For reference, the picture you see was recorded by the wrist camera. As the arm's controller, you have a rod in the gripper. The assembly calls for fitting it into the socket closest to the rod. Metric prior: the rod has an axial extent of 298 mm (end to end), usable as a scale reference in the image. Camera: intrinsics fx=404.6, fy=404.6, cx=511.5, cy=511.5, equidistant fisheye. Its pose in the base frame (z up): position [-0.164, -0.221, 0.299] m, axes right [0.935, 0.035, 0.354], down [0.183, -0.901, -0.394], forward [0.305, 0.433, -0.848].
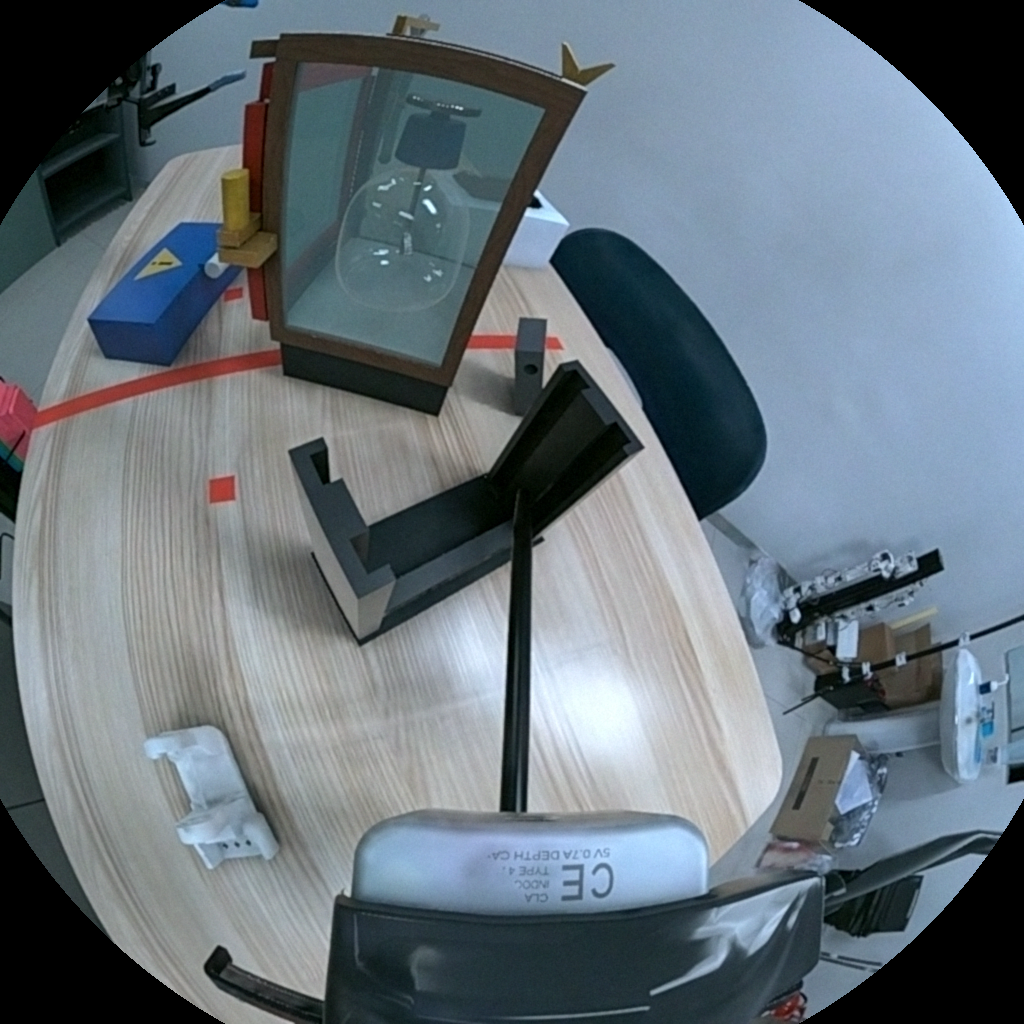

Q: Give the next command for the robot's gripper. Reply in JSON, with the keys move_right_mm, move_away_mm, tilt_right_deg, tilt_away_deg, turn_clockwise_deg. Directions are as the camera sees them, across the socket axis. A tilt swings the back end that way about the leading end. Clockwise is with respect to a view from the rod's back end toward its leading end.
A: {"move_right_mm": -4.0, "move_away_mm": -5.6, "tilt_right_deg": -3, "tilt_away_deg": 14, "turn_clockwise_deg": 0}
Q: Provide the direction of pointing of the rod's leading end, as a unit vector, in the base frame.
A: [0.09, 0.97, -0.24]
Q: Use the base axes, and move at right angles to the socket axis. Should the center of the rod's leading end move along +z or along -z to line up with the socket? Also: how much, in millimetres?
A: +z, 4.1 mm
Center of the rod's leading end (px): [523, 490]
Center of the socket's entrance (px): [530, 369]
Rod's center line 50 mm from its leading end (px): [522, 557]
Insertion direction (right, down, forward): [0.10, -0.88, 0.45]
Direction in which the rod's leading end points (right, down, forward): [0.04, -0.76, 0.65]
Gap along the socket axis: 101.7 mm
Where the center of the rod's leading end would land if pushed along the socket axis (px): [535, 375]
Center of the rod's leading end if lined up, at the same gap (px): [517, 484]
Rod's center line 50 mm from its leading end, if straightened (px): [515, 566]
